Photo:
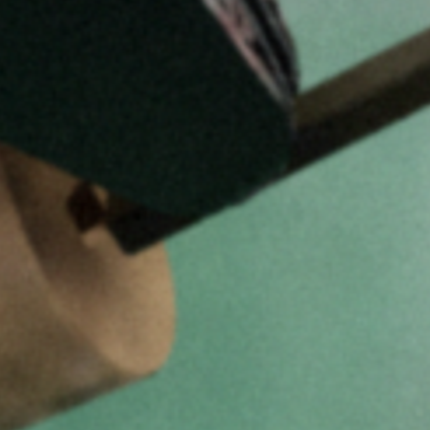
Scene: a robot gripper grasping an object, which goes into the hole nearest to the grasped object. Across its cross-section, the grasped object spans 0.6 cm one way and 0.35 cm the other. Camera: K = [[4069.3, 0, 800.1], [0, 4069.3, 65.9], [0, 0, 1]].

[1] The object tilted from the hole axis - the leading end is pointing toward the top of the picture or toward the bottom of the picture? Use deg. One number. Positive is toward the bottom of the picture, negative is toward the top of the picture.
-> 3.8
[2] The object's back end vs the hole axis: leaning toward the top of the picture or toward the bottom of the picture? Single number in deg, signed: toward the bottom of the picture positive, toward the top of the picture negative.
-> -3.8
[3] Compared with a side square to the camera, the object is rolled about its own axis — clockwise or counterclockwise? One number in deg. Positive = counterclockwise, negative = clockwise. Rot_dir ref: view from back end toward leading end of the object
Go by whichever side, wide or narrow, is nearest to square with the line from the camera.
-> 25.2
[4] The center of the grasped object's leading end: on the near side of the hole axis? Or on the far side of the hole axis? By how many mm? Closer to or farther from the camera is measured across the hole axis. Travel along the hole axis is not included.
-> 4 mm to the near side
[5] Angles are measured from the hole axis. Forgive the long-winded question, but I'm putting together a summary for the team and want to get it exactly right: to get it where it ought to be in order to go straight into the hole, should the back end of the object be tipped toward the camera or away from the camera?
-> Toward
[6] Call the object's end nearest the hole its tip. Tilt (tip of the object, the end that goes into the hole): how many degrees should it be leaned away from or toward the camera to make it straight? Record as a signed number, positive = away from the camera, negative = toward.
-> 7.8°
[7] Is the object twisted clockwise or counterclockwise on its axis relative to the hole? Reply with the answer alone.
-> counterclockwise
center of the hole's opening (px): [87, 212]
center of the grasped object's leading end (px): [114, 225]
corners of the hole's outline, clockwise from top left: [85, 173], [110, 220], [90, 252], [64, 204]
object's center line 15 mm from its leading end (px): [285, 139]
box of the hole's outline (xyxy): [64, 173, 110, 252]
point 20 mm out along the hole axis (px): [312, 117]
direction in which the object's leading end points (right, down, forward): [-0.89, 0.45, 0.07]
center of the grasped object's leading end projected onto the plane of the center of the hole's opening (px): [80, 240]
